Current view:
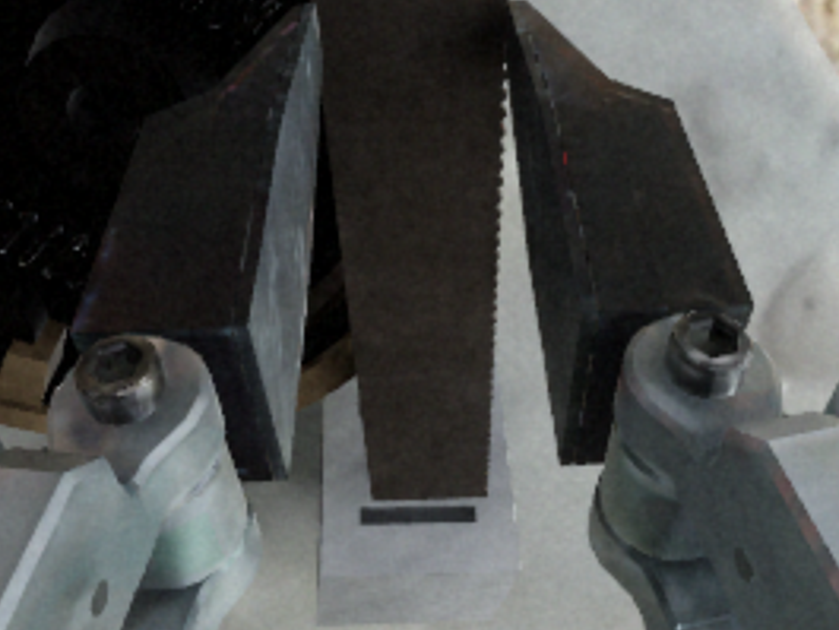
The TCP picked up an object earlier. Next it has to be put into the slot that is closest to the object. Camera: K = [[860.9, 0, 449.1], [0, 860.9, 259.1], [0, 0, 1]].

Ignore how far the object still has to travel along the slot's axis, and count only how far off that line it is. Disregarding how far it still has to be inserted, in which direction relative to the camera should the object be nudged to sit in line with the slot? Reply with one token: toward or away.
away

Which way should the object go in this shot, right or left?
It should go left.

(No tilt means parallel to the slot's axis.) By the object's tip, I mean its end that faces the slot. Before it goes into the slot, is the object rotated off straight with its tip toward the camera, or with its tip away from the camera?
It's rotated with its tip toward the camera.

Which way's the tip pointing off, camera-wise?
Toward the camera.

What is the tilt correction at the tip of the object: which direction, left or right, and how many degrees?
Left, 10°

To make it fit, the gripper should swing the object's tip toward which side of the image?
Left

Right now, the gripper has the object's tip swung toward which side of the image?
Right
